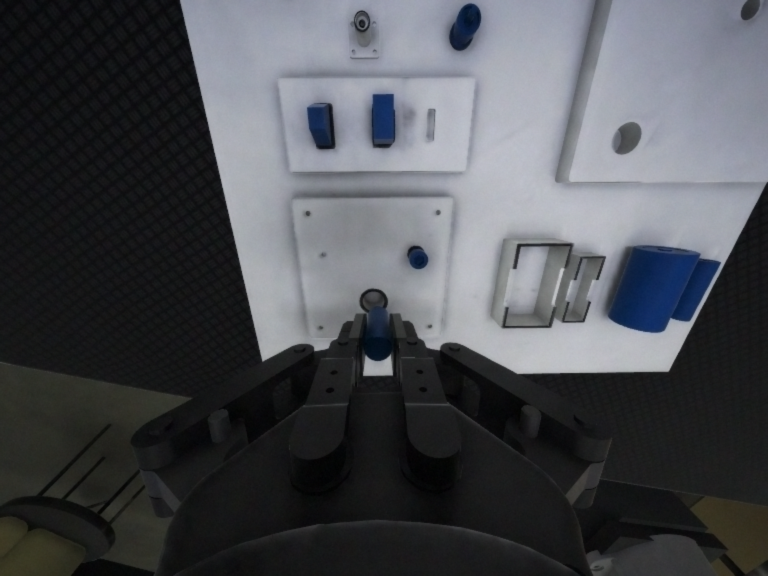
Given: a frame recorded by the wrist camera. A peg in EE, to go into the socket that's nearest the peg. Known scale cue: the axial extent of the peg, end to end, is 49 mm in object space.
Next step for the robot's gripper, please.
Tilt the peg's back end 6° further from the camera, pivoting on its leading end. Move the peg 4.1 mm to the left and 5.3 mm nearer to the camera. Then push it straight in.
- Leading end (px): [378, 316]
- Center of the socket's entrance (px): [373, 301]
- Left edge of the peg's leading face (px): [367, 315]
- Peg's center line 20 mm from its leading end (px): [378, 327]
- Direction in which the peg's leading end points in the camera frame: [-0.02, -0.26, 0.97]
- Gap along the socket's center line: 13.8 mm
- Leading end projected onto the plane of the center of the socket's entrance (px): [378, 307]
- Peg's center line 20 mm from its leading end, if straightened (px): [377, 330]
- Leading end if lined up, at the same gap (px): [373, 309]
